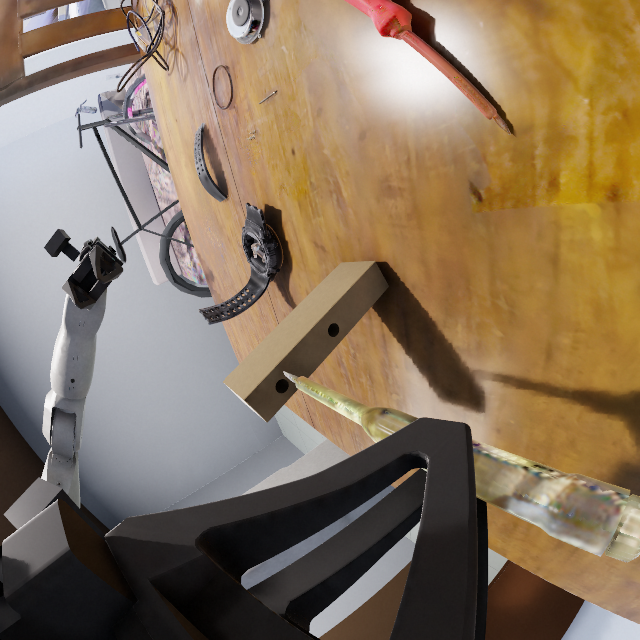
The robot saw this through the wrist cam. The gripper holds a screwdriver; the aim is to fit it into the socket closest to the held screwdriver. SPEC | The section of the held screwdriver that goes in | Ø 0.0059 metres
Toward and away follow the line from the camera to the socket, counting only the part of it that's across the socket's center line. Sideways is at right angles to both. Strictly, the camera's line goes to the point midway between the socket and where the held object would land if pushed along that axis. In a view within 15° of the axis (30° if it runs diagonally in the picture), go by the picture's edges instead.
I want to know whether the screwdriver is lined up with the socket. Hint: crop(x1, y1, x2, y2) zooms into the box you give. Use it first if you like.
crop(250, 340, 350, 440)
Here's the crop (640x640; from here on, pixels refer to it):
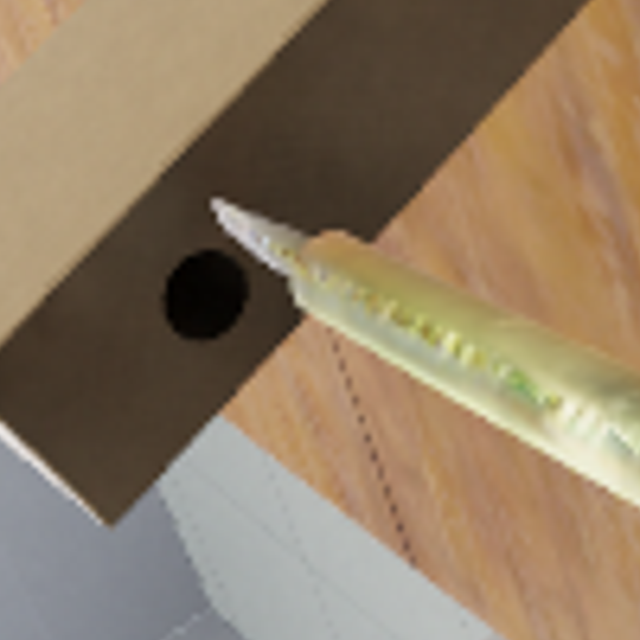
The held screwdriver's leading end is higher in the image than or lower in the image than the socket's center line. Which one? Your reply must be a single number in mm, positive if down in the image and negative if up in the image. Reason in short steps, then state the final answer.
Leading end at (221, 215), socket at (205, 295)
Gap along the axis ≈ 3.2 mm
Pushed straight in, it lands at (201, 204)
Its miss has a component of 77.4 px up in the image
Scale that way ≈ 13.42 px/mm
Offset = 77.4 / 13.42 = 5.8 mm
Answer: -5.8
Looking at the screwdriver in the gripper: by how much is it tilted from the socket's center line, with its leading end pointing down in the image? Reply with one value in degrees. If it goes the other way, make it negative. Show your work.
Leading end at (221, 215)
30 mm back along its center line: (450, 338)
If it were straight, that would be at (455, 332)
The difference has a component of 7.1 px down in the image
At about 16.39 px/mm, that's 7.1 / 16.39 = 0.4 mm
Its back end leans asin(0.4 / 30) = 1° that way, so its leading end points up in the image
Answer: -1
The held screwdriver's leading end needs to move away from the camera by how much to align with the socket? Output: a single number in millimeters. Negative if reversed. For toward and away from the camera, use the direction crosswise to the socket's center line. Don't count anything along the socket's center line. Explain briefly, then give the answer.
Leading end at (221, 215), socket at (205, 295)
Gap along the axis ≈ 3.2 mm
Pushed straight in, it lands at (201, 204)
Its miss has a component of 47.8 px closer to the camera
Scale that way ≈ 11.48 px/mm
Offset = 47.8 / 11.48 = 4.2 mm
Answer: 4.2
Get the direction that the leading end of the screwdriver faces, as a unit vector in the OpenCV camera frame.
[-0.55, -0.11, 0.83]
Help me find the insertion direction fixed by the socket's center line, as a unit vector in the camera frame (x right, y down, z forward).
[-0.56, -0.10, 0.82]
